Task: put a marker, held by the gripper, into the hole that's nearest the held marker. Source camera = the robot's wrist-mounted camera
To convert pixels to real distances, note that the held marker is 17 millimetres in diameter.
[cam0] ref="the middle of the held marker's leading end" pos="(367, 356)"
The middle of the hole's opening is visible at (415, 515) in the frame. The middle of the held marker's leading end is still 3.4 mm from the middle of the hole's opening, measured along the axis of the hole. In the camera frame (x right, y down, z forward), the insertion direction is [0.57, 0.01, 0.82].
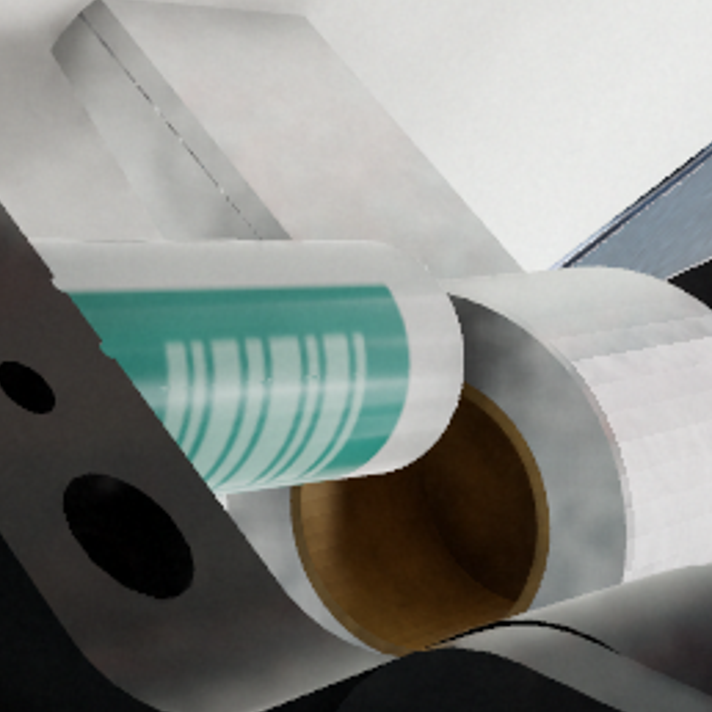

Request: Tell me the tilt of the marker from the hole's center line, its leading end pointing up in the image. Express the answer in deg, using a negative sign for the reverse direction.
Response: -3
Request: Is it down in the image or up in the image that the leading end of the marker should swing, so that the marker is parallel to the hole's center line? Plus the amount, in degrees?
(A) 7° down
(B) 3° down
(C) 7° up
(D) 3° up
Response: D
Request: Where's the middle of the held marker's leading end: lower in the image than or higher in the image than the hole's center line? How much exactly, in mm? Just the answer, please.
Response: higher, 12 mm
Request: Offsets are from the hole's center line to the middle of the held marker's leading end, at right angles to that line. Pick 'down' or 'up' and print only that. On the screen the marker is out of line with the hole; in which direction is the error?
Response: up
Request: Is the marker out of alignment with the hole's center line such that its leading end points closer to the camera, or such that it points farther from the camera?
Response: closer
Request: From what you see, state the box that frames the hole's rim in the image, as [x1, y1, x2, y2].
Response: [301, 381, 536, 650]
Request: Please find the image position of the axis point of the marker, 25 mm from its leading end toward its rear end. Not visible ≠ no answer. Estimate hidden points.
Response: (153, 370)
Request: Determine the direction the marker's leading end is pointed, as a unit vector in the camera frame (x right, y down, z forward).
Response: [0.62, 0.05, 0.79]
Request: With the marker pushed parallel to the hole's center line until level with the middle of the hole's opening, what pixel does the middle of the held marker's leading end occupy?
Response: (390, 353)
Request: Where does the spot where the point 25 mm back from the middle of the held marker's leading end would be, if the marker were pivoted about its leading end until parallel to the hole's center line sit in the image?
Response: (173, 384)
